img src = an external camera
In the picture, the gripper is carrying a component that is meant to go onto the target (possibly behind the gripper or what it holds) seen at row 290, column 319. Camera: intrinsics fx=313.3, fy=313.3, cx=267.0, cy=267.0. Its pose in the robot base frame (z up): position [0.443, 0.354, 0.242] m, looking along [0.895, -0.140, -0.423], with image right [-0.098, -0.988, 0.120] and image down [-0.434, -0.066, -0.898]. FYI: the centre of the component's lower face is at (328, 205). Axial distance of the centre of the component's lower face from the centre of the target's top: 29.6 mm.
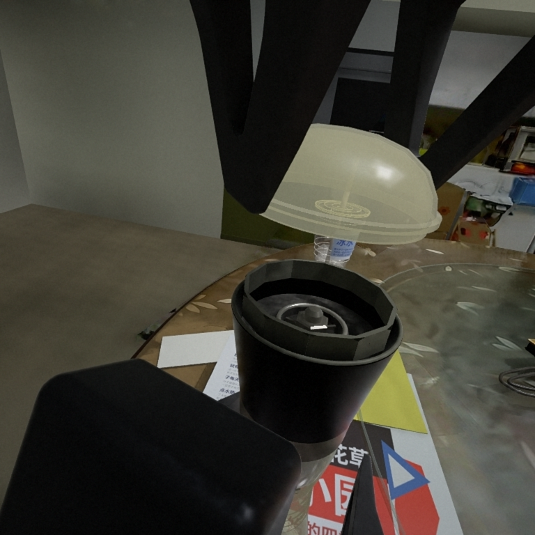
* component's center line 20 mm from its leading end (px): (347, 131)
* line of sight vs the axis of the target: 63°
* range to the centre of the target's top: 10.8 cm
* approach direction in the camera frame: [-0.12, 0.90, 0.42]
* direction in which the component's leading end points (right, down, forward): [-0.16, 0.88, 0.45]
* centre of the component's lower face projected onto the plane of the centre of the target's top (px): (310, 293)
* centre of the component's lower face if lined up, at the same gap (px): (337, 204)
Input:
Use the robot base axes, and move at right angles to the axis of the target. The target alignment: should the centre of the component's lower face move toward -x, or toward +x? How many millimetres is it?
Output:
+x, 2 mm
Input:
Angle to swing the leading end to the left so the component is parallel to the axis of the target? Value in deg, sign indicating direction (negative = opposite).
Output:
-3
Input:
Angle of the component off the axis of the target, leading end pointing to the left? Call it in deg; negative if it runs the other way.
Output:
3
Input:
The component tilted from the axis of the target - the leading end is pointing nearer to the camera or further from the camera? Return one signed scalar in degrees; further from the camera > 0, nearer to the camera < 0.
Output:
2
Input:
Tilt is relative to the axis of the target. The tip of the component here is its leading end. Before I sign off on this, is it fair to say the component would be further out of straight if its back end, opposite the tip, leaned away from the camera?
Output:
No
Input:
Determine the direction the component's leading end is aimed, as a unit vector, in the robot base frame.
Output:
[0.04, 0.04, -1.00]
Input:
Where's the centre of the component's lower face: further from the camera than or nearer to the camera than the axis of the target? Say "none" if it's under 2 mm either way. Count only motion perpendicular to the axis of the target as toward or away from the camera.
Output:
nearer
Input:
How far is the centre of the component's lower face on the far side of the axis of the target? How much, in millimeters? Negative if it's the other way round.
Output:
-3
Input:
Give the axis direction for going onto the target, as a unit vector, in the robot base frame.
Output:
[0.00, 0.00, -1.00]
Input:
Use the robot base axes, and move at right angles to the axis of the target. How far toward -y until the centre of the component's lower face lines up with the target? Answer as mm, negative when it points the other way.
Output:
4
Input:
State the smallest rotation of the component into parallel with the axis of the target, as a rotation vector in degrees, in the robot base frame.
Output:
[-2, 2, 0]
